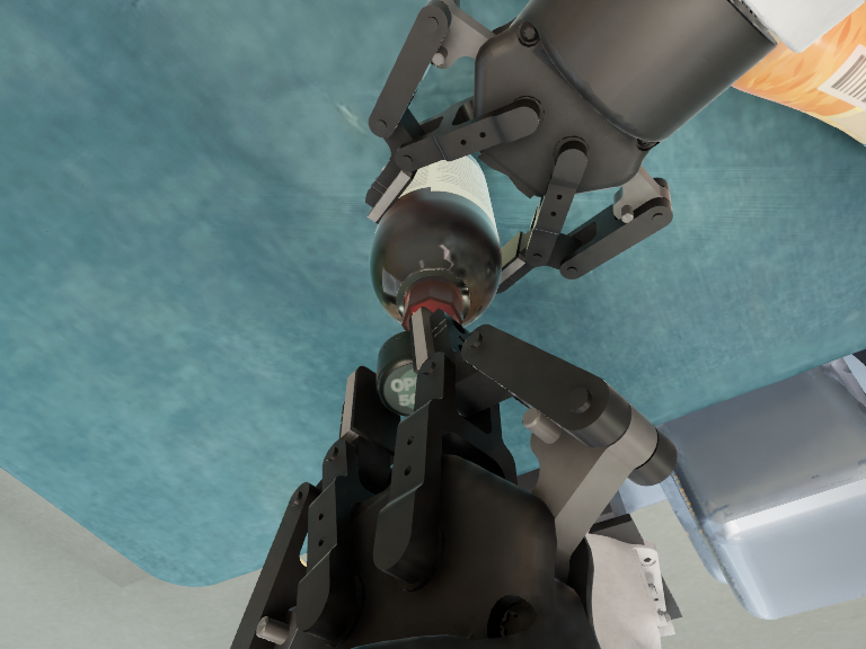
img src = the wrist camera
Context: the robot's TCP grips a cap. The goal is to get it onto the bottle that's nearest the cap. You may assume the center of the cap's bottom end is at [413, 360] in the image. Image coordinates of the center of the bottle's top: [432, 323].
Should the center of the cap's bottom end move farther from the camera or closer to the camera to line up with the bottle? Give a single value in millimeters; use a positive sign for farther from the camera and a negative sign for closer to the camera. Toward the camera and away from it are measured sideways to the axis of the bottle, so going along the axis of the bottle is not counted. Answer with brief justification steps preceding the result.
Leading end at [413, 360], bottle at [432, 323]
Gap along the axis ≈ 7.9 mm
Pushed straight on, it lands at [415, 349]
Its miss has a component of 27.7 px farther from the camera
Scale that way ≈ 2.05 px/mm
Offset = 27.7 / 2.05 = 13.5 mm
Answer: -13.5

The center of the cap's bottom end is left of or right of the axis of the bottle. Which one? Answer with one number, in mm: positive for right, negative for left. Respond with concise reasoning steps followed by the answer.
Leading end at [413, 360], bottle at [432, 323]
Gap along the axis ≈ 7.9 mm
Pushed straight on, it lands at [415, 349]
Its miss has a component of 15.0 px left
Scale that way ≈ 2.45 px/mm
Offset = 15.0 / 2.45 = 6.1 mm
Answer: -6.1
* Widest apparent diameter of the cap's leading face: 74 px
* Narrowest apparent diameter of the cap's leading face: 60 px
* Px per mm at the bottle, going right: 2.5
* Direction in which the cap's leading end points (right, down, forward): [-0.08, -0.51, 0.86]
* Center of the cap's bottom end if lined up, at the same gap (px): [431, 334]
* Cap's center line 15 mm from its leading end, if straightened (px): [411, 384]
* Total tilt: 6 degrees
